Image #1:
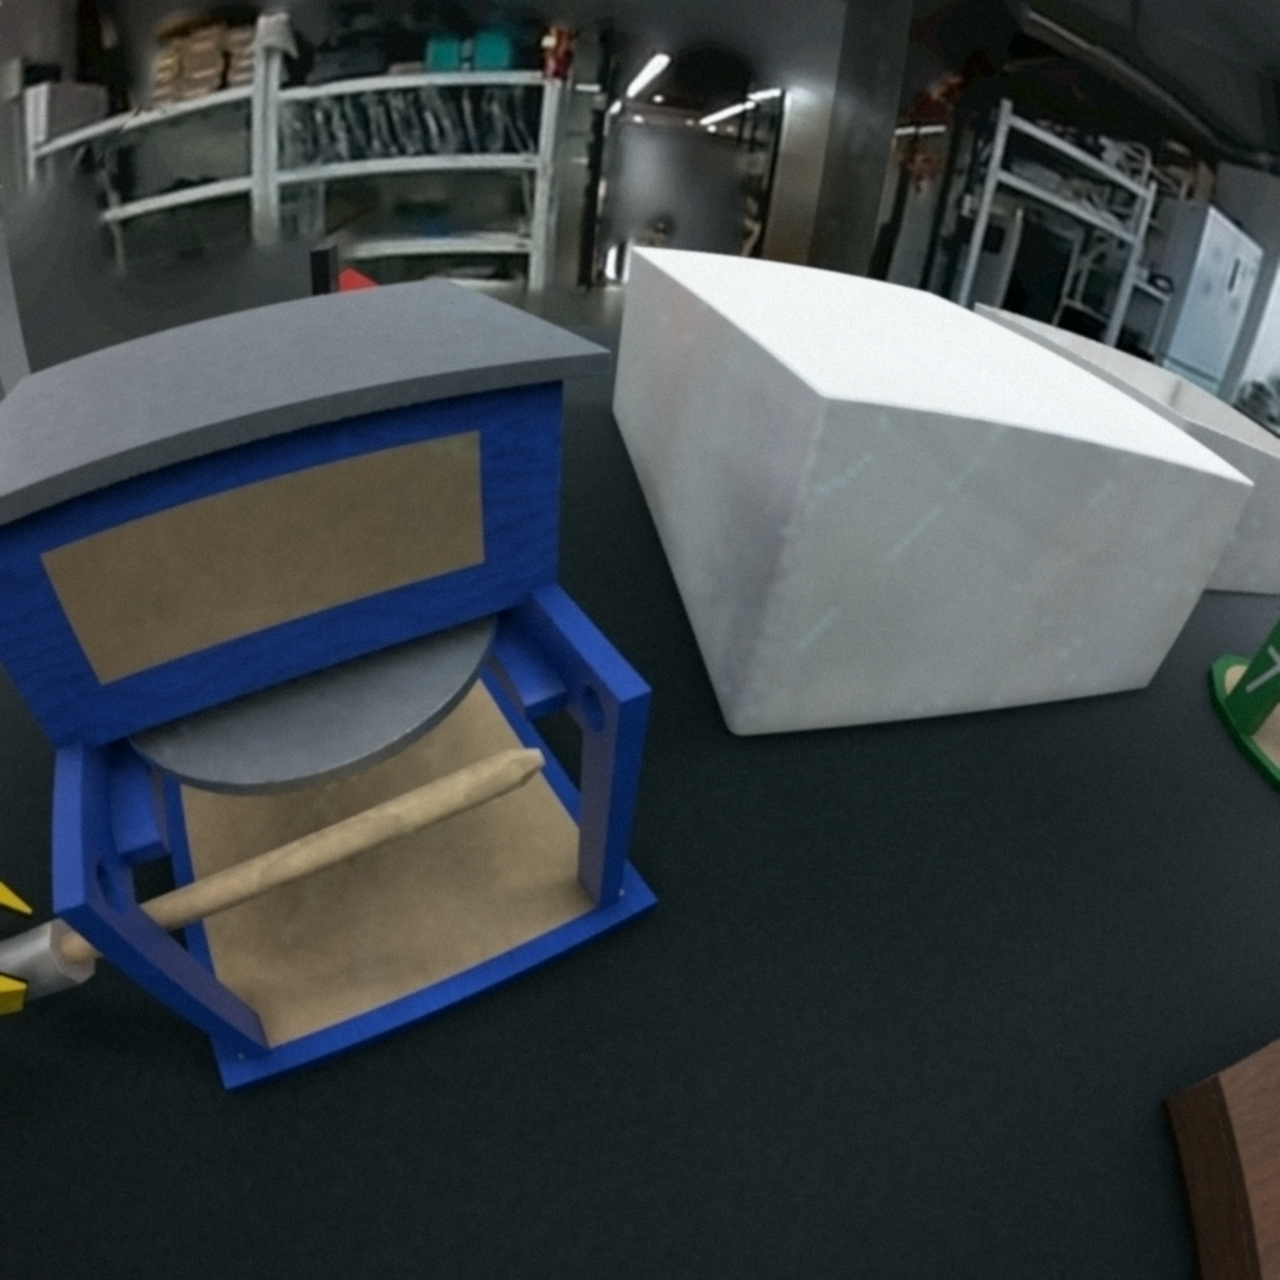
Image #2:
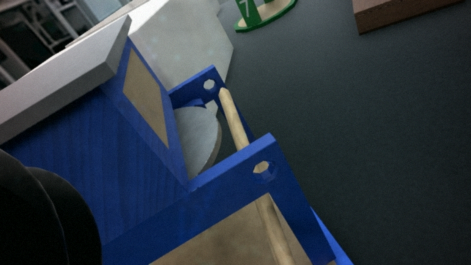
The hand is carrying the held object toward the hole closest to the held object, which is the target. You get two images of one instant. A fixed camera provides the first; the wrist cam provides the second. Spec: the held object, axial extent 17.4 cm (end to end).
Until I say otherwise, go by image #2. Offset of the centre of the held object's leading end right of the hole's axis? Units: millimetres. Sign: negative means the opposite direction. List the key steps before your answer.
Leading end at [222, 89], hole at [210, 85]
Gap along the axis ≈ 15.9 mm
Pushed straight in, it lands at [217, 82]
Its miss has a component of 7.8 px right
Scale that way ≈ 1.25 px/mm
Offset = 7.8 / 1.25 = 6.2 mm
Answer: 6.2

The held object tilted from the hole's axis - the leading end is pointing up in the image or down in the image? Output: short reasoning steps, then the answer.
Leading end at [222, 89]
50 mm back along its center line: [239, 136]
If it were straight, that would be at [242, 116]
The difference has a component of 21.2 px down in the image
At about 1.46 px/mm, that's 21.2 / 1.46 = 14.5 mm
Its tail end leans asin(14.5 / 50) = 17° that way, so its leading end points up in the image
Answer: Up

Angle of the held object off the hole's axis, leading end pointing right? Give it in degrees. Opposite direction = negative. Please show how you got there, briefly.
Leading end at [222, 89]
50 mm back along its center line: [239, 136]
If it were straight, that would be at [242, 116]
The difference has a component of 1.5 px left
At about 1.58 px/mm, that's 1.5 / 1.58 = 0.9 mm
Its tail end leans asin(0.9 / 50) = 1° that way, so its leading end points right
Answer: 1

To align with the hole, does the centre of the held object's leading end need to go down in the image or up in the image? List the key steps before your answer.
Leading end at [222, 89], hole at [210, 85]
Gap along the axis ≈ 15.9 mm
Pushed straight in, it lands at [217, 82]
Its miss has a component of 2.5 px up in the image
Scale that way ≈ 1.22 px/mm
Offset = 2.5 / 1.22 = 2.0 mm
Answer: Down

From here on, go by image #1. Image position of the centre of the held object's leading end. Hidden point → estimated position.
[542, 755]

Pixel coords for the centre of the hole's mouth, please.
[591, 706]

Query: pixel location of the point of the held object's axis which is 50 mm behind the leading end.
[335, 845]

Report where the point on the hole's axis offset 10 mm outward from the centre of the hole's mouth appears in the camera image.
[552, 722]

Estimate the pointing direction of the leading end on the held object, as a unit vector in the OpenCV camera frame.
[0.90, -0.40, 0.19]

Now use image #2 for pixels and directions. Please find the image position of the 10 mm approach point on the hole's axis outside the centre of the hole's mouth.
[212, 90]

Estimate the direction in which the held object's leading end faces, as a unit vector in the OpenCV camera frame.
[-0.25, -0.69, 0.68]

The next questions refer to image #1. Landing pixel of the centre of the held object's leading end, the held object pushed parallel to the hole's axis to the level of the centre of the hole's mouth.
[606, 728]

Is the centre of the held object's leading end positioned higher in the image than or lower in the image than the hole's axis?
Lower
